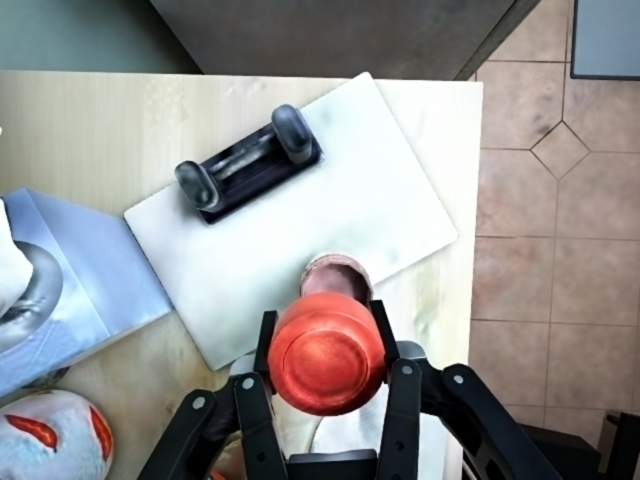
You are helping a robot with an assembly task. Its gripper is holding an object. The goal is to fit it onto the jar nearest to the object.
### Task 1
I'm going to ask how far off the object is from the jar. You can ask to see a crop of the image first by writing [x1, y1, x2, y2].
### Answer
[230, 200, 450, 420]
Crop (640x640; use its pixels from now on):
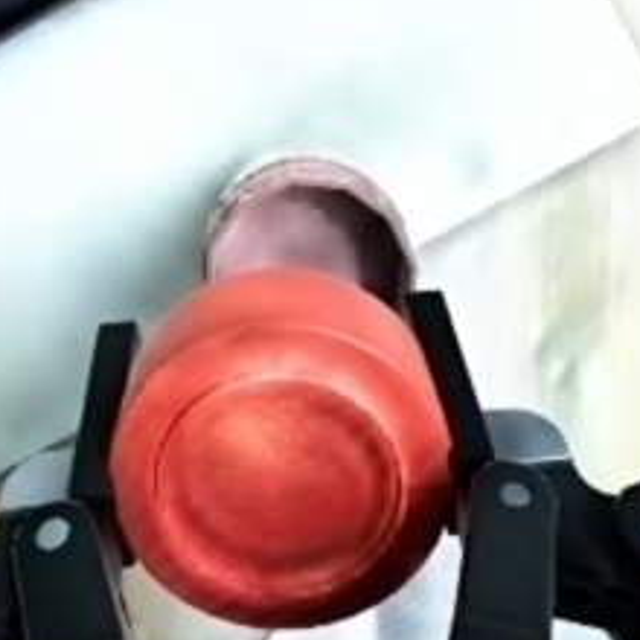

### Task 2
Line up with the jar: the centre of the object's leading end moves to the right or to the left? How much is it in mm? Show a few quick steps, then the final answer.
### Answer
Leading end at (280,414), jar at (310,285)
Gap along the axis ≈ 39.5 mm
Pushed straight on, it lands at (281,346)
Its miss has a component of 33.1 px to the left
Scale that way ≈ 4.45 px/mm
Offset = 33.1 / 4.45 = 7.4 mm
Final answer: right, 7.4 mm

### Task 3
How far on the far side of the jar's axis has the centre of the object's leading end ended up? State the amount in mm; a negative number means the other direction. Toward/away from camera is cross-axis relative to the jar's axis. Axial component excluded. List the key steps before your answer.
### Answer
Leading end at (280,414), jar at (310,285)
Gap along the axis ≈ 39.5 mm
Pushed straight on, it lands at (281,346)
Its miss has a component of 59.0 px further from the camera
Scale that way ≈ 4.42 px/mm
Offset = 59.0 / 4.42 = 13.3 mm
Final answer: 13.3

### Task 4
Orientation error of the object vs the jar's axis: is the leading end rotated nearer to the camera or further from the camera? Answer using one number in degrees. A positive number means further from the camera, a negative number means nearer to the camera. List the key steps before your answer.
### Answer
If it were straight, the object would be seen about 21° from end-on
It's seen about 31° from end-on
Its back end leans 31 - 21 = 10° further from the camera, so its leading end points nearer to the camera
Final answer: -10

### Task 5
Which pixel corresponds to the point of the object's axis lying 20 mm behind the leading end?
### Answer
(281,485)

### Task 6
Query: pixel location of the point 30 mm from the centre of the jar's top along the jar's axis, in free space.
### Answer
(315,322)

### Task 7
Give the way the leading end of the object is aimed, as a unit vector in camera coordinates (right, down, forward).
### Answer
[0.02, -0.19, 0.98]

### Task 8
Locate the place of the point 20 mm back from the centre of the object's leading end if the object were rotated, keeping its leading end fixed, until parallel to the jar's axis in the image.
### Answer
(280,465)

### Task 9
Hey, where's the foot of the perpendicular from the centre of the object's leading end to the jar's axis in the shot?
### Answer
(318,337)
